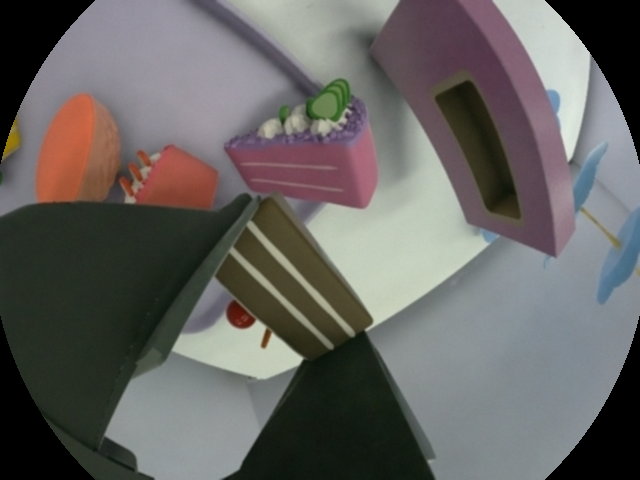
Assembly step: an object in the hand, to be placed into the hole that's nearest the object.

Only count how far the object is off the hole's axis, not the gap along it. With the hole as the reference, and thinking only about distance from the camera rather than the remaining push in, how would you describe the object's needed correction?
Closer to the camera

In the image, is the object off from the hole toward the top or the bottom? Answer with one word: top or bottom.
top

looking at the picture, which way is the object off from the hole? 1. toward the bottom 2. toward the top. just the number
2
